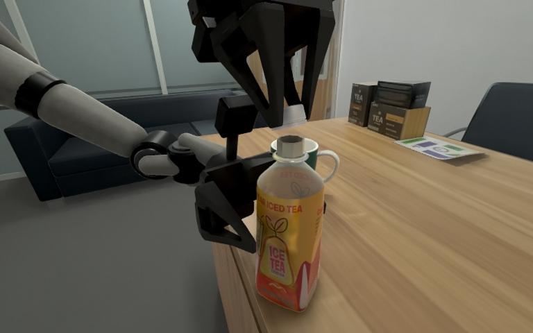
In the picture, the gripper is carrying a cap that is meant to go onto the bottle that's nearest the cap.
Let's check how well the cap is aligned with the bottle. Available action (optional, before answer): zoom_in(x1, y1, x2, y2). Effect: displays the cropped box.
zoom_in(250, 70, 350, 170)
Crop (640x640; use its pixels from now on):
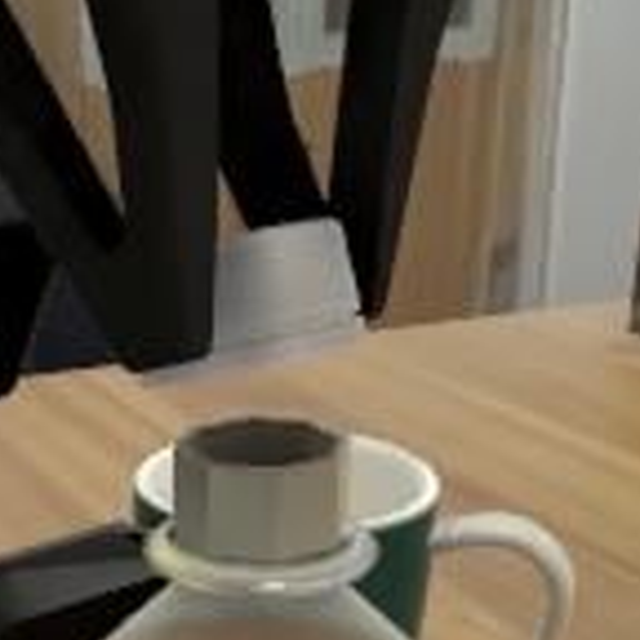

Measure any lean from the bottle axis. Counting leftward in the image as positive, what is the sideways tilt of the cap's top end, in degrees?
12°

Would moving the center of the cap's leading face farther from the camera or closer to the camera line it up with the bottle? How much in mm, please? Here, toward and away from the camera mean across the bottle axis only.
farther, 1 mm

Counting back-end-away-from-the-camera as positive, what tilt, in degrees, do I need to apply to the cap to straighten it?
-13 degrees

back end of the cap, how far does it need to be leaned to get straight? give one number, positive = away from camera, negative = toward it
-13°

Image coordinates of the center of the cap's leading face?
(252, 365)

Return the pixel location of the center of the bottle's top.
(262, 442)

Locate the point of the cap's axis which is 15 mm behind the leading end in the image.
(231, 249)

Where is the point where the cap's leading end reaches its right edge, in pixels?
(367, 341)

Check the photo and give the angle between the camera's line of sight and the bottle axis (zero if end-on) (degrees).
72°

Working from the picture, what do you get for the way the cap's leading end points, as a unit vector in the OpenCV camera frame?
[0.20, 0.96, 0.18]

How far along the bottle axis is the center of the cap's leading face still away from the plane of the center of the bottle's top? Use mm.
11 mm

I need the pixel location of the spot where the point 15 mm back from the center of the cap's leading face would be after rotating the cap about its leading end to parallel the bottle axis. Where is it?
(254, 249)
